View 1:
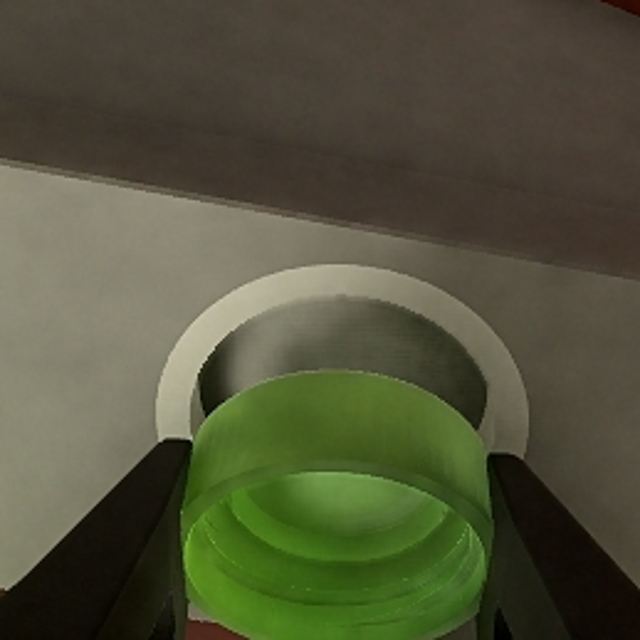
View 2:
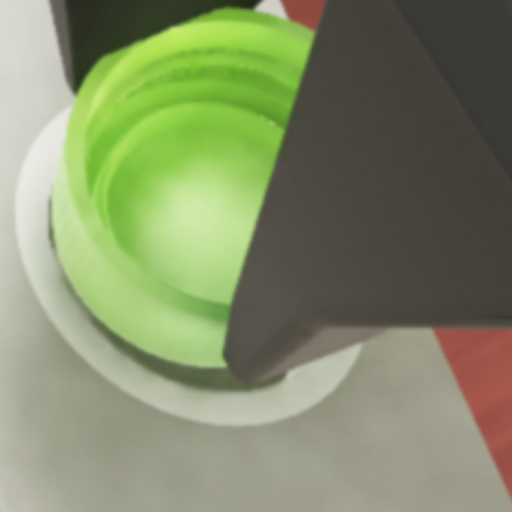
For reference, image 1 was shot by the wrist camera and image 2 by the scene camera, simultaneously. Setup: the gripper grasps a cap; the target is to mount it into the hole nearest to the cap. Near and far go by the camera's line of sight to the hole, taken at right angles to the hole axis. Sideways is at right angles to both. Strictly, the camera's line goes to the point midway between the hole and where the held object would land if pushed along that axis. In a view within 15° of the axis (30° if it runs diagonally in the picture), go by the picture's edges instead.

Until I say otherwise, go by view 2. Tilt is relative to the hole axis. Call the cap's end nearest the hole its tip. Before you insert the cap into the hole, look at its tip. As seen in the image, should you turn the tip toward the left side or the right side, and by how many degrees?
The left side, 6.3 degrees

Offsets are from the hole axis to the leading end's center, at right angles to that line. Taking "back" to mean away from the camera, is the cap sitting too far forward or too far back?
too far forward

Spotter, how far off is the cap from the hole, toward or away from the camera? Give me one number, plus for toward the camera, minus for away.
+1 mm

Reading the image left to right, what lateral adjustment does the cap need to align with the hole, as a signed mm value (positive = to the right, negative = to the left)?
+1 mm

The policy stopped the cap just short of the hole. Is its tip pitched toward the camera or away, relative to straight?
Its tip is pitched away from the camera.

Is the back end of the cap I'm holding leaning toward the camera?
Yes.
